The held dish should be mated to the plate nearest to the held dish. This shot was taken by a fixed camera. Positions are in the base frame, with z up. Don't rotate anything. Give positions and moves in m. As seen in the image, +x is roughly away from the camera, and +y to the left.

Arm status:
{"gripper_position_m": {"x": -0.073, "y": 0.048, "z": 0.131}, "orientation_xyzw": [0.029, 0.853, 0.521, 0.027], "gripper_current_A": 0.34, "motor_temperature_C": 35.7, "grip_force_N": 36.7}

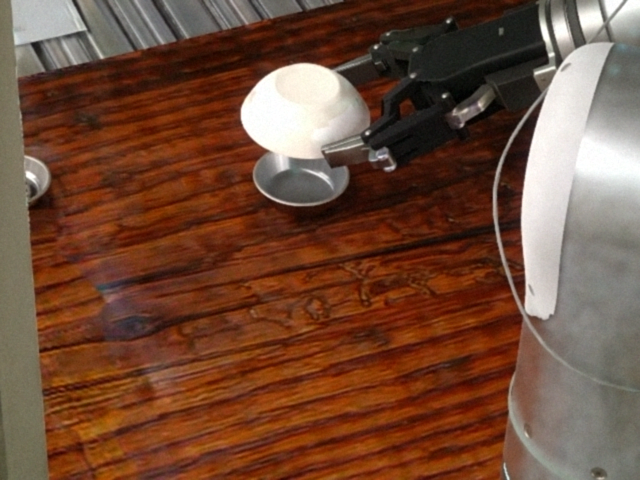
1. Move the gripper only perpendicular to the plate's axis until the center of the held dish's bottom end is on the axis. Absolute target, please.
{"x": -0.078, "y": 0.050, "z": 0.131}
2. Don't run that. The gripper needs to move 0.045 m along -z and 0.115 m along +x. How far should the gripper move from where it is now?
{"x": 0.115, "y": 0.000, "z": -0.045}
